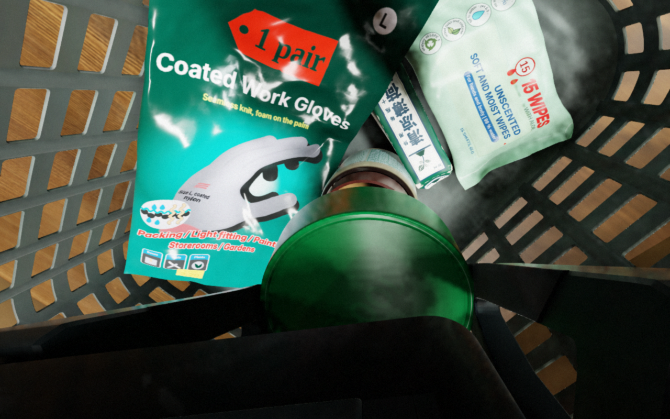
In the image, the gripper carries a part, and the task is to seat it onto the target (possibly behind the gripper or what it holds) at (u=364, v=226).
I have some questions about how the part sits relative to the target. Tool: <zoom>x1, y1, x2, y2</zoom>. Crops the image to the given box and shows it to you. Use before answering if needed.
<zoom>220, 80, 550, 410</zoom>
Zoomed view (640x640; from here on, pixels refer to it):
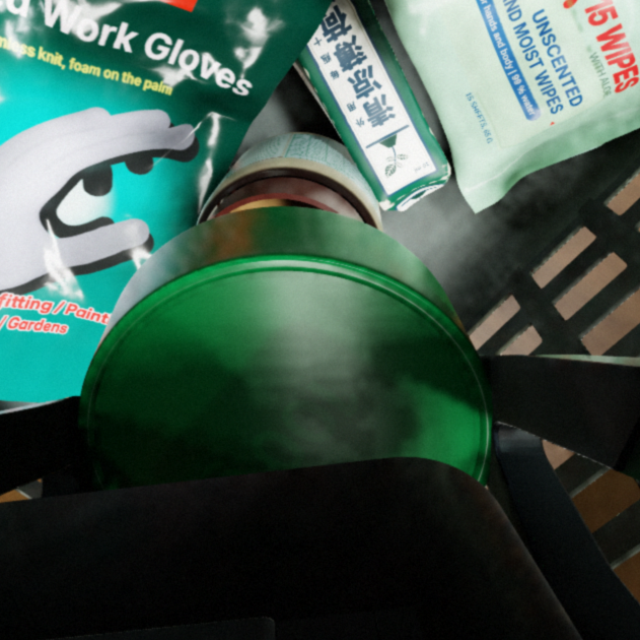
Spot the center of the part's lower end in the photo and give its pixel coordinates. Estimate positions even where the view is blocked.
[280, 375]
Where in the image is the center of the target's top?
[279, 284]
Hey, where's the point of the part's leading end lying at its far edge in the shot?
[250, 509]
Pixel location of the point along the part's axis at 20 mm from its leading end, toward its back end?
[282, 446]
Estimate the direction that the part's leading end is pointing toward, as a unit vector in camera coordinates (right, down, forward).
[0.07, -0.38, 0.92]
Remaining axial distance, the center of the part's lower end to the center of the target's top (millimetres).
76.6 mm
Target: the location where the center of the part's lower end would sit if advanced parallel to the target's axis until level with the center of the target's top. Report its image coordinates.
[305, 235]
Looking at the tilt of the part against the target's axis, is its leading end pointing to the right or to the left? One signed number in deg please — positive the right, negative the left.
-7
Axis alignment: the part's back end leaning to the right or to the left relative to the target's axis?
right
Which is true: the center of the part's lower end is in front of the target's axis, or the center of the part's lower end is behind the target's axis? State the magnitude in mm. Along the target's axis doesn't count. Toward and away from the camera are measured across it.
in front, 17.6 mm
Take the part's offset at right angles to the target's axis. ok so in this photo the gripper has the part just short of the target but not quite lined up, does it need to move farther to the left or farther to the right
farther to the left
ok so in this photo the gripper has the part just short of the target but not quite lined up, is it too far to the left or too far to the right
too far to the right
